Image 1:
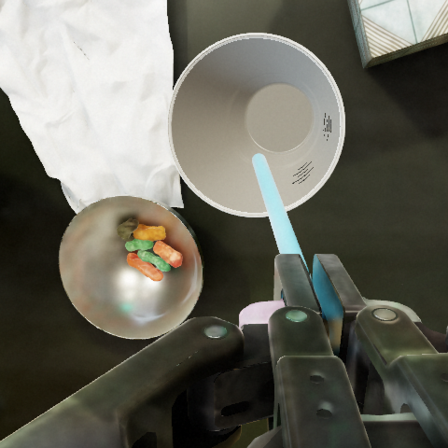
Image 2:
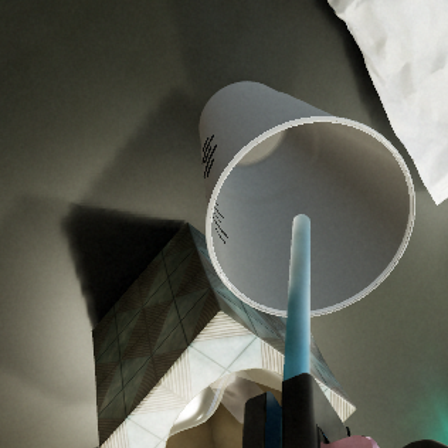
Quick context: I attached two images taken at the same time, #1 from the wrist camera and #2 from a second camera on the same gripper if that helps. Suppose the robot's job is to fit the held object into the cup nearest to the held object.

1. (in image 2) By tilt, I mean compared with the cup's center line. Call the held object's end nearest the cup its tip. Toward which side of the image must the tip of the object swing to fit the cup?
Left
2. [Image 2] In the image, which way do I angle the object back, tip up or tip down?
Tip up
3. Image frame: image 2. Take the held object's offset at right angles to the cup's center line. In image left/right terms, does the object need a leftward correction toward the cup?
No
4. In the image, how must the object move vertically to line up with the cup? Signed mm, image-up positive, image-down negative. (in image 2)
-10.8 mm
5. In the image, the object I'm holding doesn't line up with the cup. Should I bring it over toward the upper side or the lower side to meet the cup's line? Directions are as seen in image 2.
lower
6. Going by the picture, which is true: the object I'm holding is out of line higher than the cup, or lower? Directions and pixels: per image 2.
higher
